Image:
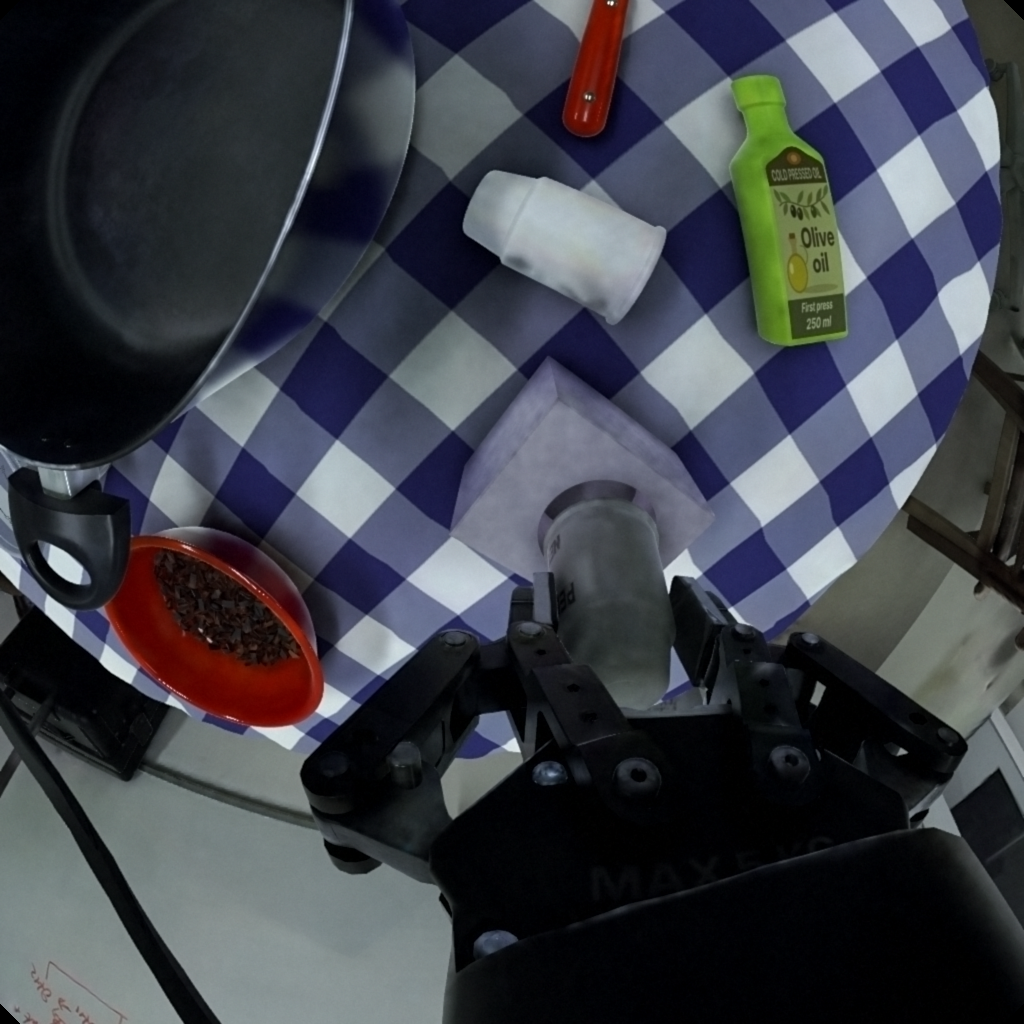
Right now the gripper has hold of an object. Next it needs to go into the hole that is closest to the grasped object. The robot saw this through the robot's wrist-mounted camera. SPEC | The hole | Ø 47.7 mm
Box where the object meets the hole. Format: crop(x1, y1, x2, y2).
crop(420, 420, 750, 750)
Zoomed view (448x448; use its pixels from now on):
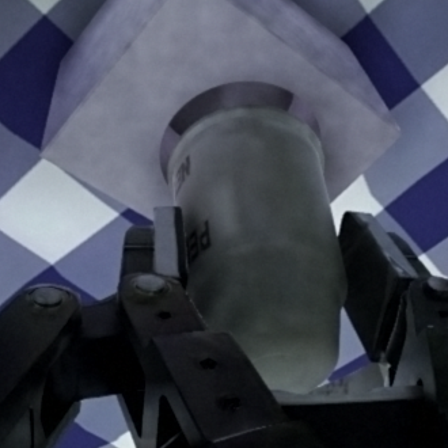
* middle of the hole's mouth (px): (241, 154)
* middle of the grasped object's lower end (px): (246, 169)
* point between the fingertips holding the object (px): (257, 240)
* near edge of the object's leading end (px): (230, 105)
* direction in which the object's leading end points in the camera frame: [0.05, -0.56, 0.82]
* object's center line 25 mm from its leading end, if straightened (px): (258, 225)
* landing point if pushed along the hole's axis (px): (245, 166)

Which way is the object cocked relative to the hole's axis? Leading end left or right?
right

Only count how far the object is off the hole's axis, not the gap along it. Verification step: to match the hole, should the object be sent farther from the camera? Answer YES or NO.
NO

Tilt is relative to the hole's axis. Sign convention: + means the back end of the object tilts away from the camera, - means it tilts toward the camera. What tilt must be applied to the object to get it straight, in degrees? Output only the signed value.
-2

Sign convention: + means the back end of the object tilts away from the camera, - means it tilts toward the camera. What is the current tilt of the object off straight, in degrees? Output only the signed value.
+2
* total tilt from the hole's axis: 4 deg
